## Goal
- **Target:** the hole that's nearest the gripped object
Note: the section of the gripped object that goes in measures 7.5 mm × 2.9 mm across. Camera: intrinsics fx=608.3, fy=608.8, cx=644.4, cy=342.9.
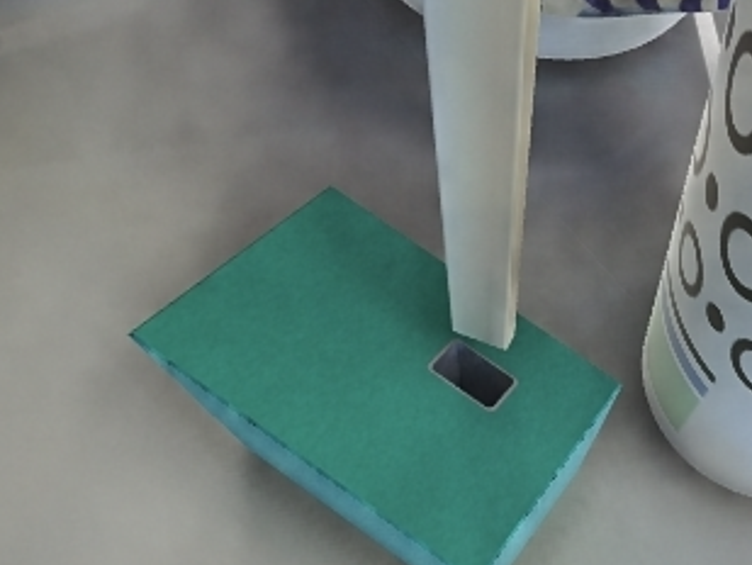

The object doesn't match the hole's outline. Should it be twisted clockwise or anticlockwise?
clockwise
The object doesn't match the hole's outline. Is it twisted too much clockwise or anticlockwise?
anticlockwise
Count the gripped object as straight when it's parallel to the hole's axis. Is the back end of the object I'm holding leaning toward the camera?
No.
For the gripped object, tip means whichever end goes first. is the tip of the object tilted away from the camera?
no
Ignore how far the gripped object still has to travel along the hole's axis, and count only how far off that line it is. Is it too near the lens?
No
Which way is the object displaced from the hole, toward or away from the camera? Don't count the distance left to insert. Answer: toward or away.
away
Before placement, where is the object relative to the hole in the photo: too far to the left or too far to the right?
It's too far to the right.
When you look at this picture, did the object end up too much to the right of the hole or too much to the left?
right
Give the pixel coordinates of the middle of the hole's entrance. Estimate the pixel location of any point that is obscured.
(473, 374)
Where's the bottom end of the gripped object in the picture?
(483, 331)
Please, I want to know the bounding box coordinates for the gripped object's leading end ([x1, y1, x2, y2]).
[451, 312, 515, 350]
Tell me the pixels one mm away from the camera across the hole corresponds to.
6.8
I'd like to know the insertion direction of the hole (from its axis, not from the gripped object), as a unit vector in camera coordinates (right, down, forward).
[-0.24, 0.45, 0.86]
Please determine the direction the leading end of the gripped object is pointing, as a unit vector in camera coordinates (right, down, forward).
[-0.23, 0.48, 0.85]
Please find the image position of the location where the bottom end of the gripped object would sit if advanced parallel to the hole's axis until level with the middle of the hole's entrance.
(483, 355)
